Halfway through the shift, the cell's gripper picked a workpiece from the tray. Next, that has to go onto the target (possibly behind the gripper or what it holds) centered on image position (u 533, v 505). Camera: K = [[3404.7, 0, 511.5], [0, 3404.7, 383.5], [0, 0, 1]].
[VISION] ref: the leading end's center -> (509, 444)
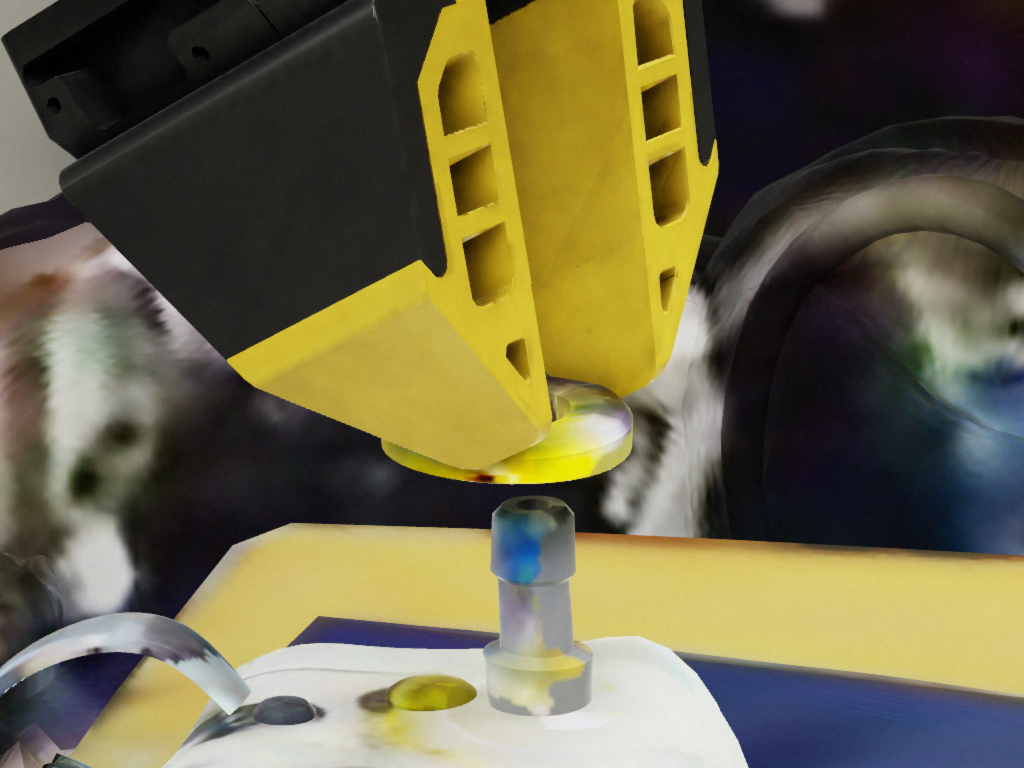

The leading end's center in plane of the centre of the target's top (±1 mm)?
no
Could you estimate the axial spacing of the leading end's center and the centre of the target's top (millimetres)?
9 mm
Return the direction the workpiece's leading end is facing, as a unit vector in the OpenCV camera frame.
[-0.02, 0.96, 0.29]
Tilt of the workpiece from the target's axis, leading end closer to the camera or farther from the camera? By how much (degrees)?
farther, 0.9 degrees
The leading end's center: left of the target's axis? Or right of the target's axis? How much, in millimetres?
left, 3 mm
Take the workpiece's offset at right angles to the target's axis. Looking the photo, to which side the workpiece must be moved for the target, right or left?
Right
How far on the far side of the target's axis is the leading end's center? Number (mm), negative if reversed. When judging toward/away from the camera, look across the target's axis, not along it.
-1
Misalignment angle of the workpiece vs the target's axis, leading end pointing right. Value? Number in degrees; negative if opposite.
-1.3
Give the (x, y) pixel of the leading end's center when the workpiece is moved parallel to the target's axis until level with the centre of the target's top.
(509, 506)
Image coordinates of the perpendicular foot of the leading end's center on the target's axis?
(533, 443)
